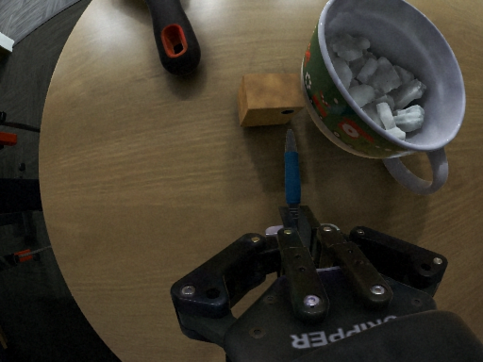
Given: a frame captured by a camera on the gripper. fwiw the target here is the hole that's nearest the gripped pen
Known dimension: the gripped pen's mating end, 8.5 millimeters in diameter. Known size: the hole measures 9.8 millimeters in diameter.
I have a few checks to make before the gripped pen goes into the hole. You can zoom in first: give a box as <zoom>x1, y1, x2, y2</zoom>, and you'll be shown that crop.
<zoom>230, 80, 330, 180</zoom>
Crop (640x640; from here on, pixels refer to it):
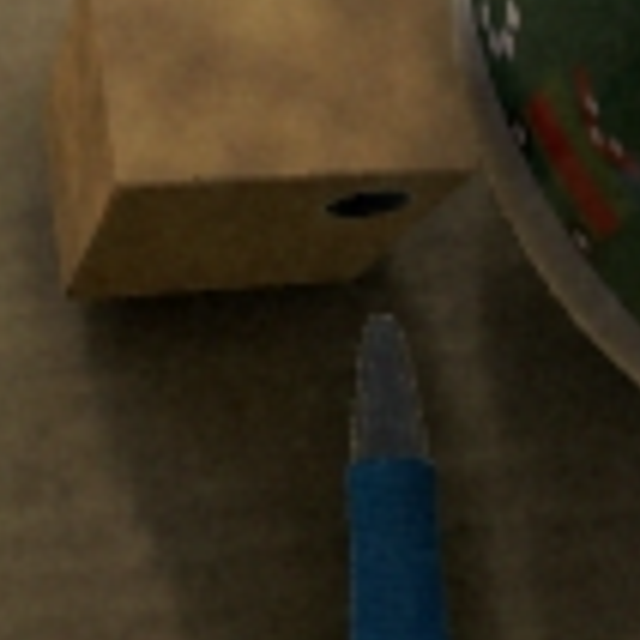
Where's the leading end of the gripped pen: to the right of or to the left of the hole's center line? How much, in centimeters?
0.1 cm left
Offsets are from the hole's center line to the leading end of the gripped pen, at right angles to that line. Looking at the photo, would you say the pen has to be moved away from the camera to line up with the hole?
No
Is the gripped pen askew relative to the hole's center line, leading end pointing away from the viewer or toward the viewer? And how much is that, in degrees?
2° away
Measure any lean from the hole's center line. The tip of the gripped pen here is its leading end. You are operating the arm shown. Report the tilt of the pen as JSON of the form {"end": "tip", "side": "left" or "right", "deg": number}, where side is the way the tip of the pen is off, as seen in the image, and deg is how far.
{"end": "tip", "side": "right", "deg": 5}
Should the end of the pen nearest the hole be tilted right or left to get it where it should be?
left
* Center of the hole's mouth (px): (368, 204)
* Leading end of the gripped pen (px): (381, 319)
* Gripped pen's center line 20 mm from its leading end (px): (391, 490)
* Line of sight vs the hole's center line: 74°
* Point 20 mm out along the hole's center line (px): (396, 378)
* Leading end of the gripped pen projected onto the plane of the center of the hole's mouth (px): (366, 222)
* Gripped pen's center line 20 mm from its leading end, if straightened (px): (407, 490)
